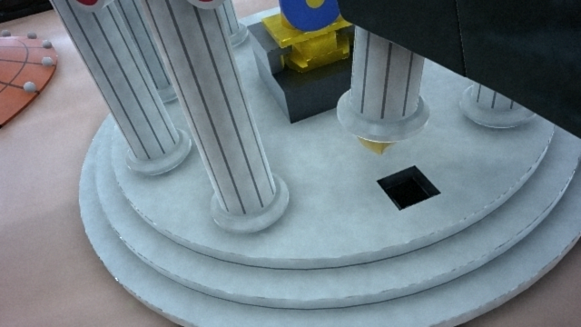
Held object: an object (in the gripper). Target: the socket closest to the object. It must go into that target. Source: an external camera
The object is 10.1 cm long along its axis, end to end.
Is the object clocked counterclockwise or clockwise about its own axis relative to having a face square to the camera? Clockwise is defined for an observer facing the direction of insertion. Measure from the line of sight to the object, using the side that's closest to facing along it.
clockwise
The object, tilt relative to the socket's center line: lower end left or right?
left
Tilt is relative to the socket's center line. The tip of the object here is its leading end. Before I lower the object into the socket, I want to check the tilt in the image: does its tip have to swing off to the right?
Yes
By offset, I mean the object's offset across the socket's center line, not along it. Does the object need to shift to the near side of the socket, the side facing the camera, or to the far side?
near
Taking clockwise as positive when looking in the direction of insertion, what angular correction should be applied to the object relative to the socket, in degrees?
23°
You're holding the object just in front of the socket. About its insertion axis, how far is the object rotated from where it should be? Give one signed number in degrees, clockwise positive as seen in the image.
-23°
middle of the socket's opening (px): (407, 186)
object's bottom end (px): (378, 145)
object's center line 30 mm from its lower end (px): (387, 62)
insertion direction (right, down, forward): [0.17, 0.72, 0.67]
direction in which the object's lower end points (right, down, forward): [0.05, 0.73, 0.68]
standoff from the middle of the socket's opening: 15 mm
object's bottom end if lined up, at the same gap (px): (408, 153)
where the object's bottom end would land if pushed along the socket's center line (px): (379, 178)
